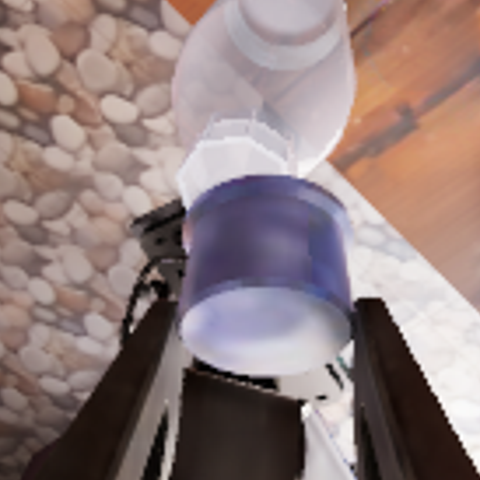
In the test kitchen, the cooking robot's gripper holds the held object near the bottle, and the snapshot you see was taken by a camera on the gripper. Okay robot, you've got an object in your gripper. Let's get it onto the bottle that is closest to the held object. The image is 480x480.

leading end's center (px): (268, 231)
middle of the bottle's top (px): (235, 188)
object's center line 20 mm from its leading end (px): (266, 335)
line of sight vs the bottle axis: 35 degrees
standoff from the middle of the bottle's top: 16 mm
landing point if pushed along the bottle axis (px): (275, 185)
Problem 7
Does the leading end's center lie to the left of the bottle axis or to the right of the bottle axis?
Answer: right
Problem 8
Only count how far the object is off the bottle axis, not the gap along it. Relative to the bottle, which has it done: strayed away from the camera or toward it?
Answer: toward
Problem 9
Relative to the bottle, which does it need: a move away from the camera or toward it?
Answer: away
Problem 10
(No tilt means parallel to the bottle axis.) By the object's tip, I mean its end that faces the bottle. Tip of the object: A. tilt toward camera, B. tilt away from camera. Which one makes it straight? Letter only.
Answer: B
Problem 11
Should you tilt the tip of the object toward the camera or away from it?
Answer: away
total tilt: 16 degrees
